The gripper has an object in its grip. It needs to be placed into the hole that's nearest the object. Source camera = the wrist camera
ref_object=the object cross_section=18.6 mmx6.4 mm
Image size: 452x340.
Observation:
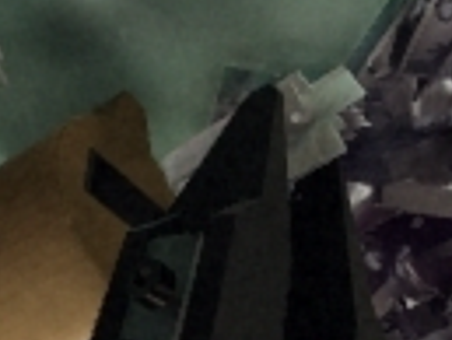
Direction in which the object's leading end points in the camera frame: [-0.79, 0.56, 0.27]
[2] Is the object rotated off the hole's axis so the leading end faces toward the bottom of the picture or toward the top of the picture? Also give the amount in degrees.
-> Down, 2.8°
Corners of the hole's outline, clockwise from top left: [95, 153], [163, 212], [163, 251], [90, 191]
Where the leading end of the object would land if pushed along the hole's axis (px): [138, 222]
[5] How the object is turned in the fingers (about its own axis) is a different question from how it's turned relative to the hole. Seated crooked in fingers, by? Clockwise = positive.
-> -10.5°
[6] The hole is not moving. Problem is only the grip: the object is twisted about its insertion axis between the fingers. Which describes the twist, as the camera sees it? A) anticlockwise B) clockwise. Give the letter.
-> A
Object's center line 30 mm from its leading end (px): [322, 111]
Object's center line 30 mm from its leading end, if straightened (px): [326, 119]
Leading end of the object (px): [192, 192]
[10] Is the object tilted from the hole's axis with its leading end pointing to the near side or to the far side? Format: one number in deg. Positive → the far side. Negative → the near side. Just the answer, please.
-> -2.6
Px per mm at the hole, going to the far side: 2.5
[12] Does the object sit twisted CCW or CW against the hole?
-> It sits twisted 10.2° CCW.
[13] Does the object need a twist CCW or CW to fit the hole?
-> It needs a 10.2° twist CW.
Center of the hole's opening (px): [129, 202]
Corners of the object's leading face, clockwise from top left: [160, 159], [215, 198], [222, 224], [165, 186]
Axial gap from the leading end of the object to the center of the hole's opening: 13.6 mm
